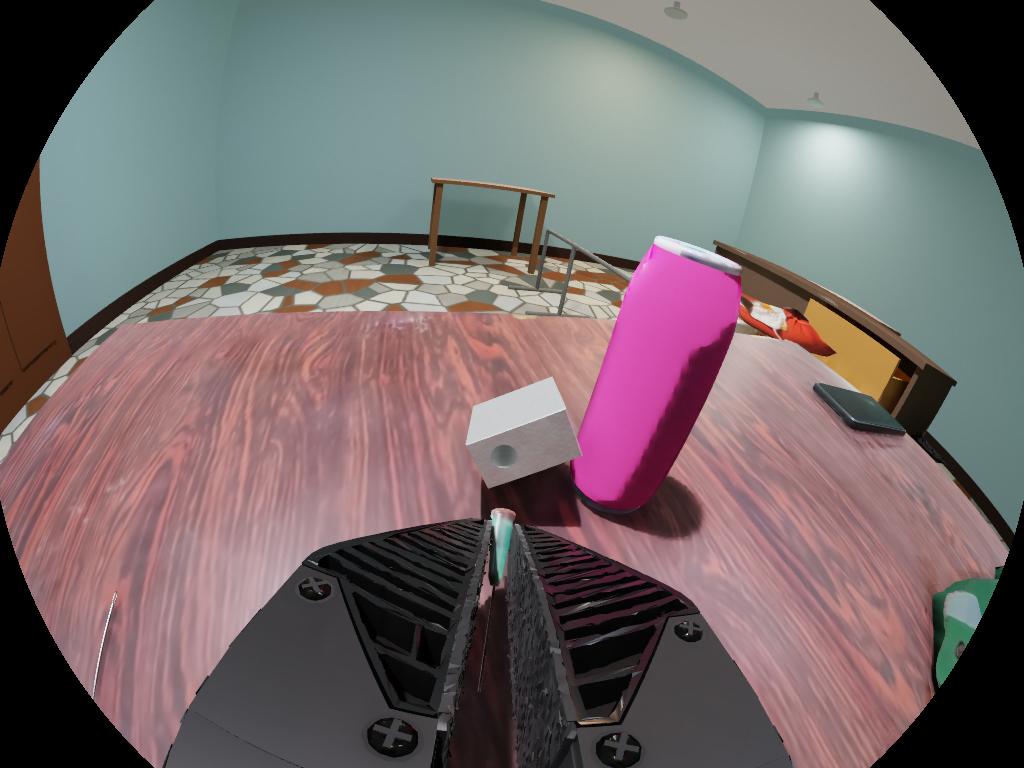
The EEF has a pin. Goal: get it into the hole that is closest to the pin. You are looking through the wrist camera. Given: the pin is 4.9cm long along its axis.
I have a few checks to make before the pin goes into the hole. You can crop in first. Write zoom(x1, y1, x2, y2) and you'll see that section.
zoom(360, 370, 610, 620)
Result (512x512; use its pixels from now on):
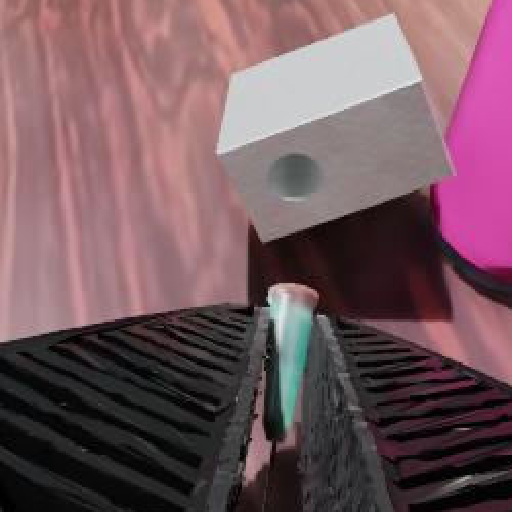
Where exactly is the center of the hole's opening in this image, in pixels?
(295, 177)
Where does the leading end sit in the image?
(293, 294)
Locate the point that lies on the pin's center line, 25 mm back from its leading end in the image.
(271, 471)
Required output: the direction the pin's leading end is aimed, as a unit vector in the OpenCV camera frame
[0.10, -0.68, 0.73]
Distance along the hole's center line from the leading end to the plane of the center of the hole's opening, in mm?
23.1 mm
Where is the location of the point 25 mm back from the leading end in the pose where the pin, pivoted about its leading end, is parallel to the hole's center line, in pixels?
(294, 432)
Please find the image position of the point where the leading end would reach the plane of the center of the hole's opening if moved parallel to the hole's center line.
(293, 206)
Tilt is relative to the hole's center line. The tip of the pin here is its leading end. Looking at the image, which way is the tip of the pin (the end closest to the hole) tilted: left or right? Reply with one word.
right
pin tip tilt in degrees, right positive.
7
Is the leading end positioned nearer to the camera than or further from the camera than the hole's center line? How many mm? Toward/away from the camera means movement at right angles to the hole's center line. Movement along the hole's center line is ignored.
Further, 5.4 mm
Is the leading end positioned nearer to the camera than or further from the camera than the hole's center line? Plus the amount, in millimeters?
Further, 5.4 mm
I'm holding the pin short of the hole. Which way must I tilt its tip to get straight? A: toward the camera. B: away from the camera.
B
